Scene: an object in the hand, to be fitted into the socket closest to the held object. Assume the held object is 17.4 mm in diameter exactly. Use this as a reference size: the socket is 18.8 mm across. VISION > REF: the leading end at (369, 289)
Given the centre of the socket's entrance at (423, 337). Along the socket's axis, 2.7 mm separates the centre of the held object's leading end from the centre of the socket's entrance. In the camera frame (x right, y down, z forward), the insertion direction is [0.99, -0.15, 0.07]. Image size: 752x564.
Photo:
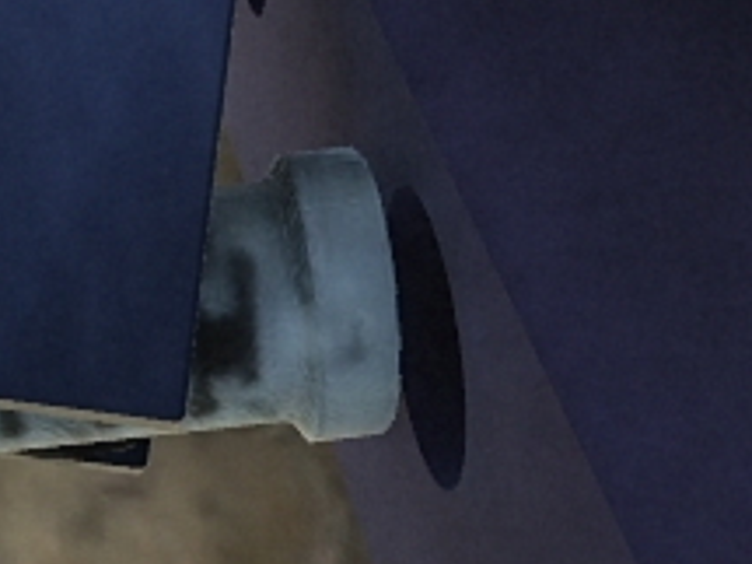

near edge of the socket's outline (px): (458, 334)
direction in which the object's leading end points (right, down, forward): [0.99, -0.12, 0.06]
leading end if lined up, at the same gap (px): (379, 344)
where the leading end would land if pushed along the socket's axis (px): (413, 283)
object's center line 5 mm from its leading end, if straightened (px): (289, 301)
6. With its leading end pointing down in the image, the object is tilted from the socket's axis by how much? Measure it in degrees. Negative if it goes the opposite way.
2
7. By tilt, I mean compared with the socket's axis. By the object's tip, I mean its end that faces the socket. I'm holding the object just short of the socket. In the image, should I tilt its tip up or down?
Up
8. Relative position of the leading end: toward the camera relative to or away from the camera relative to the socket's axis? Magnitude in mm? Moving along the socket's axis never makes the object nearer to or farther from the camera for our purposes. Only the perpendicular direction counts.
away, 0.5 mm
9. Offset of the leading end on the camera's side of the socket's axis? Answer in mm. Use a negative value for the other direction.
-0.5
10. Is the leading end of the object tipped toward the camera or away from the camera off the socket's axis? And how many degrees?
0 deg
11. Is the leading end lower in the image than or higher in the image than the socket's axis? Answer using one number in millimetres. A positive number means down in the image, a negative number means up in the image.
-3.4
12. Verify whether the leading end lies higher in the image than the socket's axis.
yes
